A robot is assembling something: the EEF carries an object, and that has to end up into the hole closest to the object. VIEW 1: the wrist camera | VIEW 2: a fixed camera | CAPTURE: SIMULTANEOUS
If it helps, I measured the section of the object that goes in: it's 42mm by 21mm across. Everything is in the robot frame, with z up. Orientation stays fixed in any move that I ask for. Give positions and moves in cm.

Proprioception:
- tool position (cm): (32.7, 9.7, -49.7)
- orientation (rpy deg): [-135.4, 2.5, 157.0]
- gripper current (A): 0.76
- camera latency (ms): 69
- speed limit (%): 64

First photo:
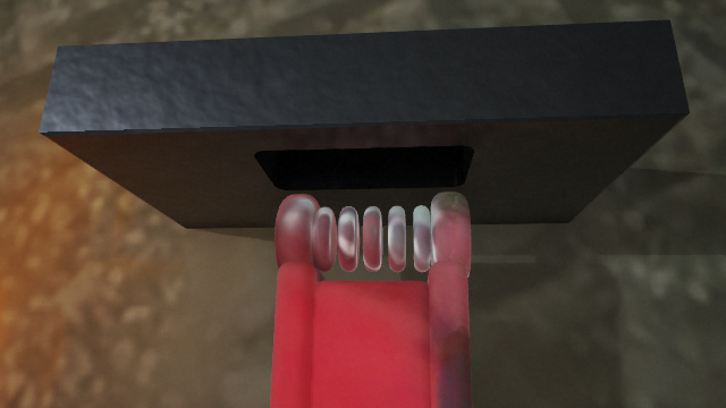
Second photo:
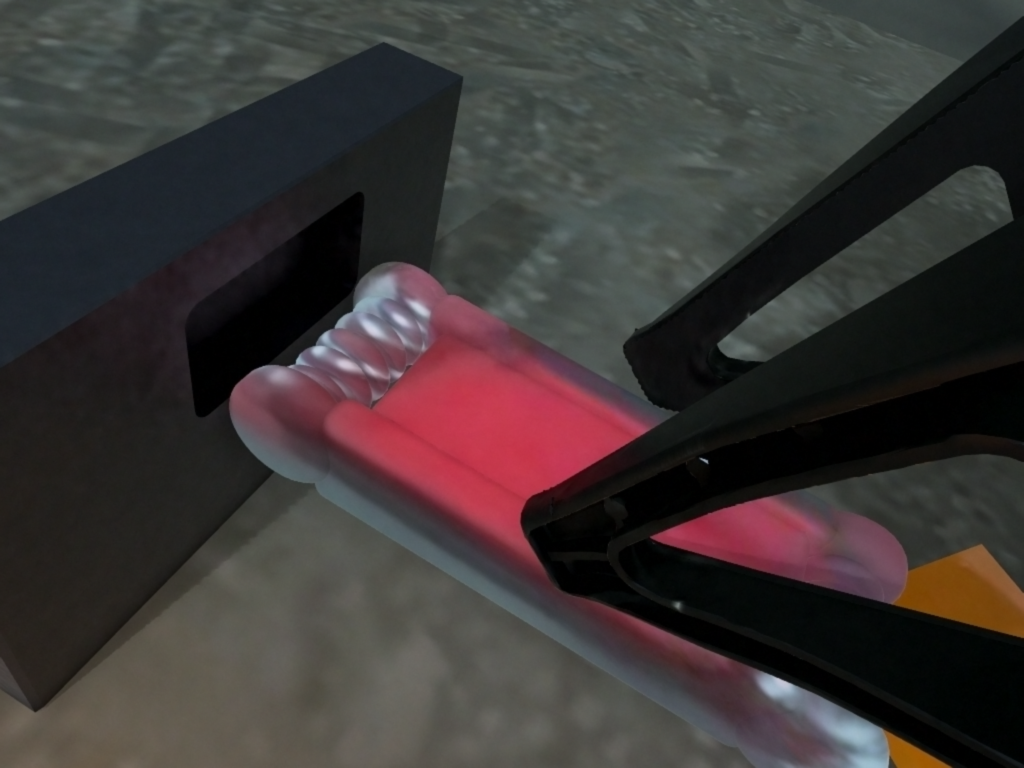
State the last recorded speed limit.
64%

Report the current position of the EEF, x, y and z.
(32.7, 9.7, -49.7)
